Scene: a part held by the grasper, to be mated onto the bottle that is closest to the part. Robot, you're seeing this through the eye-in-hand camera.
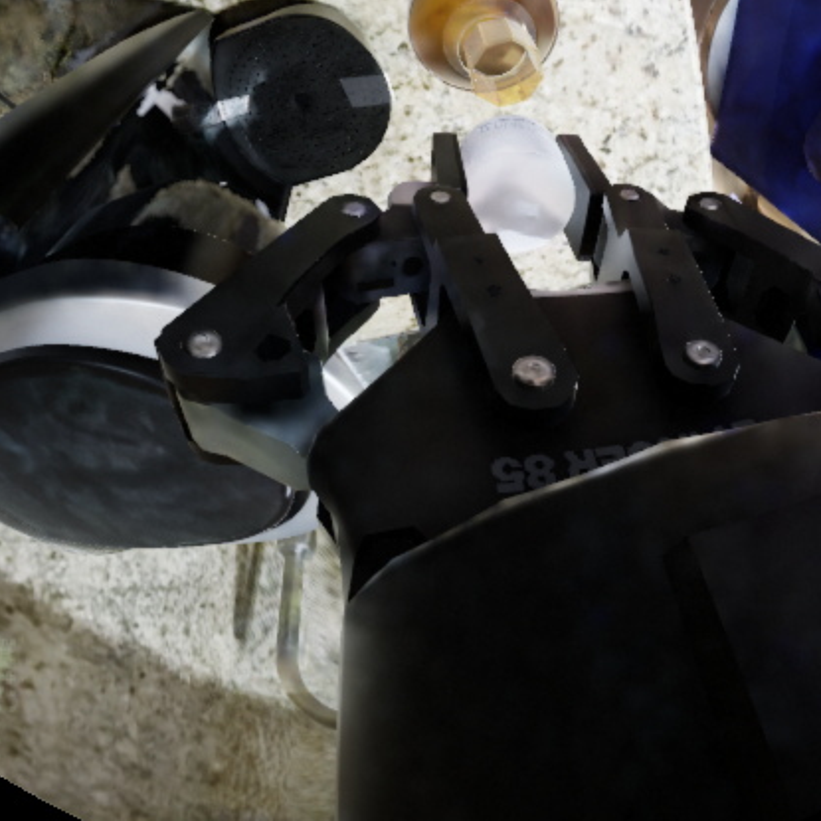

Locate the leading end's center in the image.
[508, 164]
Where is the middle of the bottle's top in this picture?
[506, 73]
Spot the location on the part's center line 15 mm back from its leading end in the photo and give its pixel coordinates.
[513, 188]
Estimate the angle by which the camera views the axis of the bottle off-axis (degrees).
23°
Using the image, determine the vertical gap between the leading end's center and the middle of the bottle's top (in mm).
35 mm
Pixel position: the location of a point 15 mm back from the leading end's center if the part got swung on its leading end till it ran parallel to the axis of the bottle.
[515, 192]
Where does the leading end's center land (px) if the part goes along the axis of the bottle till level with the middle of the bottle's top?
[494, 111]
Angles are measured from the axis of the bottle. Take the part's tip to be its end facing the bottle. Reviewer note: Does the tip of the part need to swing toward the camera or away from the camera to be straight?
The tip needs to swing 6° toward the camera.
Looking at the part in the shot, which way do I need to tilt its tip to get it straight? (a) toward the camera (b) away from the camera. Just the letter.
a
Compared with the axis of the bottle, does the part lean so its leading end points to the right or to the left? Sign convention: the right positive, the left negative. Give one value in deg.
+1
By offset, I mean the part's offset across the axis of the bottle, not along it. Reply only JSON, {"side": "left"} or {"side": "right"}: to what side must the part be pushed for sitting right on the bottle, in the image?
{"side": "right"}
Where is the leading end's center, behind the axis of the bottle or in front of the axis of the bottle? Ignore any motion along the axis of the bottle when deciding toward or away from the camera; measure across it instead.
behind
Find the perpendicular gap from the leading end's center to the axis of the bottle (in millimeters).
15 mm
